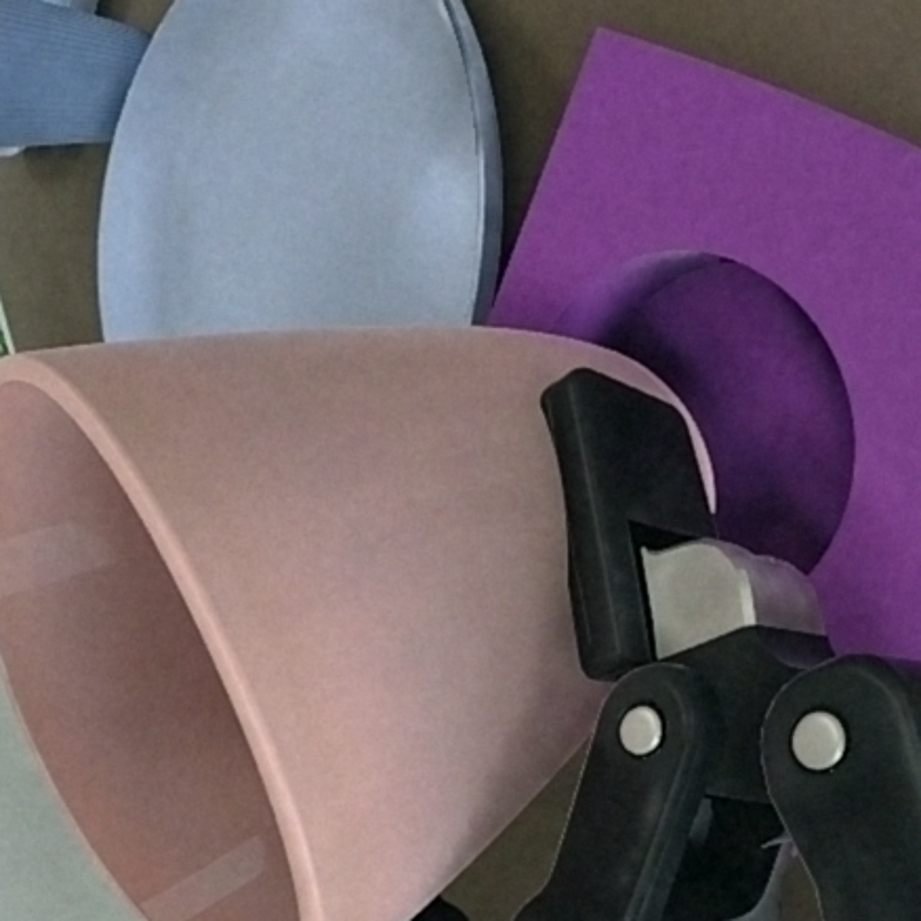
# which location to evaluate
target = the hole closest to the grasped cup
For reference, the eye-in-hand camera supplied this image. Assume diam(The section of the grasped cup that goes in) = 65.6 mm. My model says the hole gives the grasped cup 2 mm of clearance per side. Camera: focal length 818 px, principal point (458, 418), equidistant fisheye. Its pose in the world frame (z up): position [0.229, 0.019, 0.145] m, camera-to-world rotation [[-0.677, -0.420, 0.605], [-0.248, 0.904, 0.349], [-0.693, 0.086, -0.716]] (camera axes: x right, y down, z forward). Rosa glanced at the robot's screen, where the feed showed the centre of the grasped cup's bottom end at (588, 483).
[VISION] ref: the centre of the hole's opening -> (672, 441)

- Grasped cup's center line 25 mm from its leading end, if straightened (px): (503, 505)
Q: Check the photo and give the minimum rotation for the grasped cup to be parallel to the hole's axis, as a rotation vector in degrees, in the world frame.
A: [4, 5, 0]
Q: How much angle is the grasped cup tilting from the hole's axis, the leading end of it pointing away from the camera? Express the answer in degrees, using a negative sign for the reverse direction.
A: 1
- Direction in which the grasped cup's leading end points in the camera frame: [0.65, -0.19, 0.74]
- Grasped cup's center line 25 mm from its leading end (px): (510, 521)
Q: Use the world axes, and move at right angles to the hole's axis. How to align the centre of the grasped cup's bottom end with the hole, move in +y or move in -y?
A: -y
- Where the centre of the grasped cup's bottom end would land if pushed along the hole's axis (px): (601, 480)
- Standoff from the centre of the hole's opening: 4.3 mm
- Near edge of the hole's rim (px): (848, 394)
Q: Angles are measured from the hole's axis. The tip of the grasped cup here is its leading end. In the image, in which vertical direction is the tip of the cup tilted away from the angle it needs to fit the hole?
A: Up
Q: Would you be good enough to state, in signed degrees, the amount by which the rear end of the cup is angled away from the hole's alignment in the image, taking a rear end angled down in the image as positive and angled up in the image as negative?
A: +7°
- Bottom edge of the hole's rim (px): (714, 624)
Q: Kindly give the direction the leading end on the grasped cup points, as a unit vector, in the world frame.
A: [0.09, -0.08, -0.99]
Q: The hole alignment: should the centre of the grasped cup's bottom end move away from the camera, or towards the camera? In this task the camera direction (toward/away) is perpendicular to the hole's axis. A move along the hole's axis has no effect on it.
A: Towards
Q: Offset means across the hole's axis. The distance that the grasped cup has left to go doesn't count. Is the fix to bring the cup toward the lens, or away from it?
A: Toward the lens, 17.7 mm.
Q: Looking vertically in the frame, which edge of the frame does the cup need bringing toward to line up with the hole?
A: The top edge
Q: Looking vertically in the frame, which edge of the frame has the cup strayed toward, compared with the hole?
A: The bottom edge
